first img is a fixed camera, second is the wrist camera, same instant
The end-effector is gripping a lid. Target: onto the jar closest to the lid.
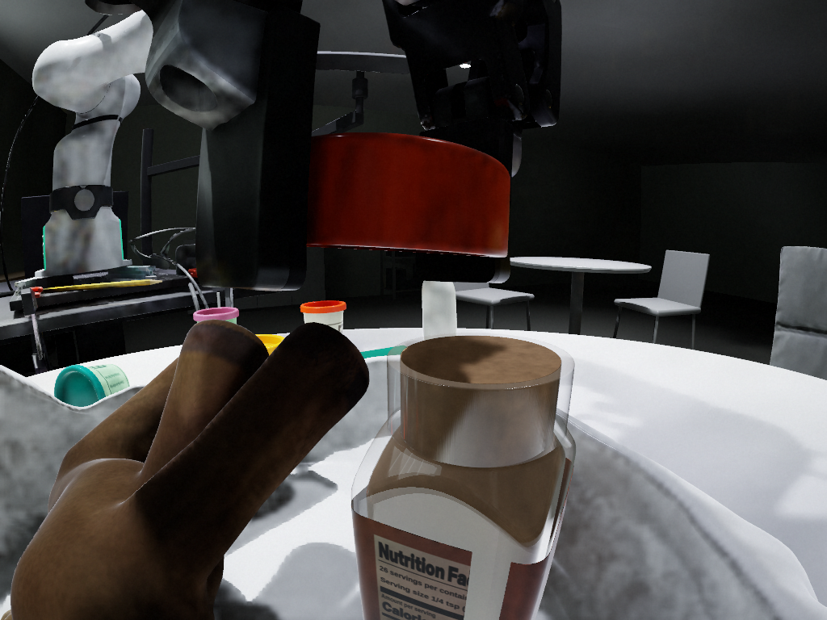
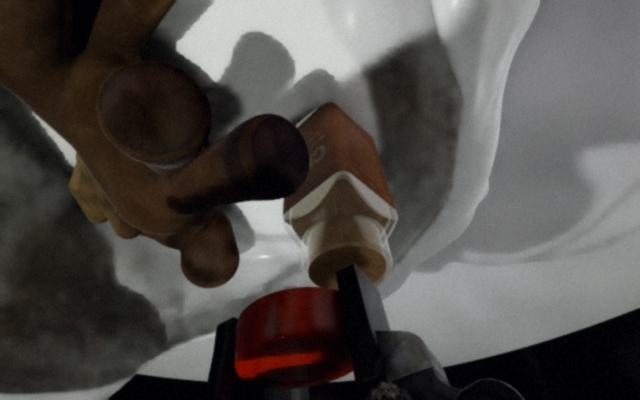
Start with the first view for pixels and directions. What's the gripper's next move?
Tilt the lid's tail end 4° to the left and 3° nearer to the camera, pivoting on its leading end. Shift the lid 19 mm to the right and 6 mm further from the camera. Then push it straight on.

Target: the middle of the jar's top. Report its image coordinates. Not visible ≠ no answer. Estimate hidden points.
(481, 354)

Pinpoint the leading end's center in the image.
(382, 249)

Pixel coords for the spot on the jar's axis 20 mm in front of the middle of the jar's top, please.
(483, 253)

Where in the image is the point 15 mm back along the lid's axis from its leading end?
(387, 166)

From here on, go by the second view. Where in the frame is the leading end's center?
(299, 321)

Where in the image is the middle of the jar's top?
(347, 271)

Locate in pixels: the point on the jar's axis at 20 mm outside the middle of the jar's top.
(353, 317)

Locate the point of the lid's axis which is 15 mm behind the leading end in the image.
(302, 364)

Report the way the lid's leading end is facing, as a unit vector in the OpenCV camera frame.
[-0.12, -0.66, 0.74]

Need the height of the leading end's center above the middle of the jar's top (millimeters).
21 mm

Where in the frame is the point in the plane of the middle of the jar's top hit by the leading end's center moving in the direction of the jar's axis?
(299, 271)

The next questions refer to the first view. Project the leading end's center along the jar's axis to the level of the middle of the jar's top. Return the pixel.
(384, 362)
